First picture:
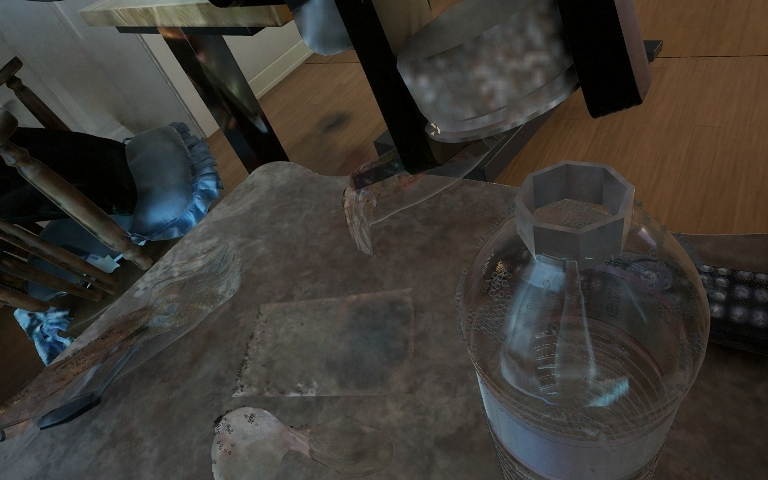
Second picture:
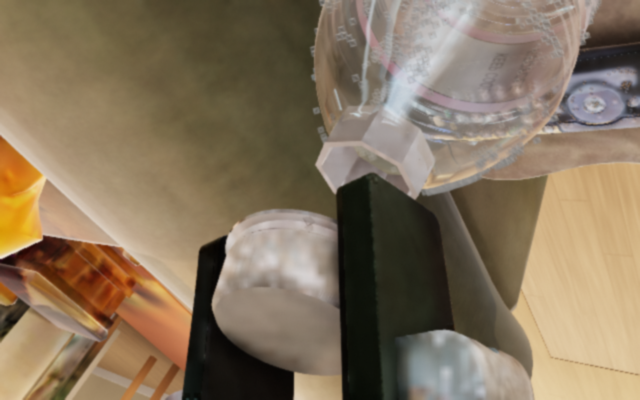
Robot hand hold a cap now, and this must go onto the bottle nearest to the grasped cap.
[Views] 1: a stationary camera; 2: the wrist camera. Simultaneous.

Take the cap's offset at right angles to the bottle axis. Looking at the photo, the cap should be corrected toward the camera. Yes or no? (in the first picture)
No

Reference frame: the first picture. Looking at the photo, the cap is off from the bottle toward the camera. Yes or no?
Yes

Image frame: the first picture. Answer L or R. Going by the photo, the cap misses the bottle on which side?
L

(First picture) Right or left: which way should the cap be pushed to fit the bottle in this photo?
It should be pushed to the right.

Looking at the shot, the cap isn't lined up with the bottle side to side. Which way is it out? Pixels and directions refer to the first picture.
Left

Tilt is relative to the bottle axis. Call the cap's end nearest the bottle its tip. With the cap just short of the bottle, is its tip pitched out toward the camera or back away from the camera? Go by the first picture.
Out toward the camera

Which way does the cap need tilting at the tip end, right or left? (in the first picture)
Left
